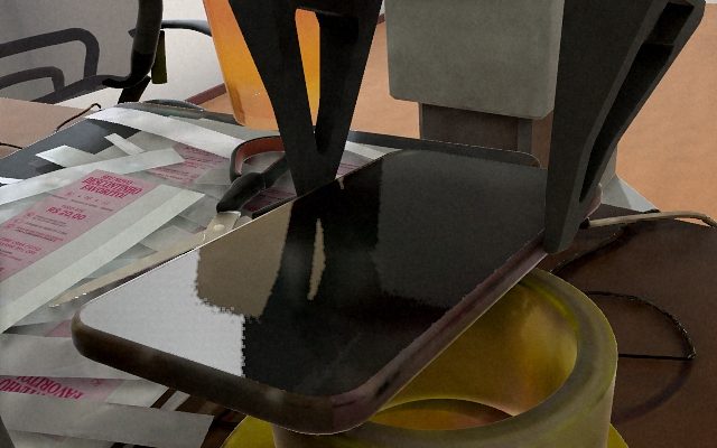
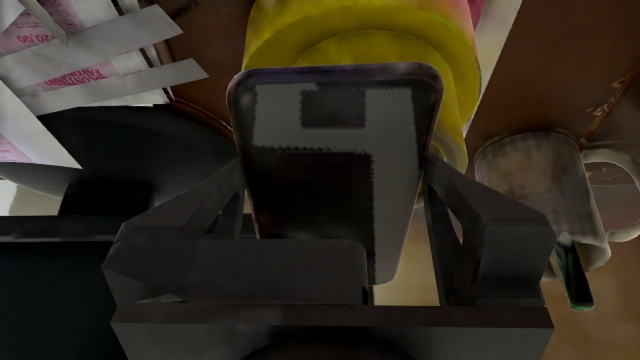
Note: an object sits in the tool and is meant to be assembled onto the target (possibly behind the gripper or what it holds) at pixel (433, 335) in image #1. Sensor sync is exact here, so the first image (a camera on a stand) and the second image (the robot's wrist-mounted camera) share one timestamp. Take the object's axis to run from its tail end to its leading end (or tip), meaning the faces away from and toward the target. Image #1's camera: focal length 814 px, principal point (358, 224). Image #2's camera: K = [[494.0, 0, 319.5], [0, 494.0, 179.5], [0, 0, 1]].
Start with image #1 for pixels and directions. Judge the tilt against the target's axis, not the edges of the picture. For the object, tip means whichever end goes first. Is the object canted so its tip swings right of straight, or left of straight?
Left
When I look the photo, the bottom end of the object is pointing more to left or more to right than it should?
left
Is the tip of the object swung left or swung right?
It's swung left.
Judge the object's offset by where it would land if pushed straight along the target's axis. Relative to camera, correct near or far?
Near
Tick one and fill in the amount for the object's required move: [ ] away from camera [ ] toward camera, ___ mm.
Toward camera, 13.5 mm
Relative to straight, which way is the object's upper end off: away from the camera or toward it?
Its upper end is off away from the camera.
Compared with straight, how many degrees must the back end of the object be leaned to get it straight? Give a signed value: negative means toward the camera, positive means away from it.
-6.1°
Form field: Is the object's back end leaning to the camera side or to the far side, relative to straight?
The back end leans 6.1° to the far side.
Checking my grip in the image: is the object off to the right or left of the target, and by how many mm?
Left, 12.3 mm
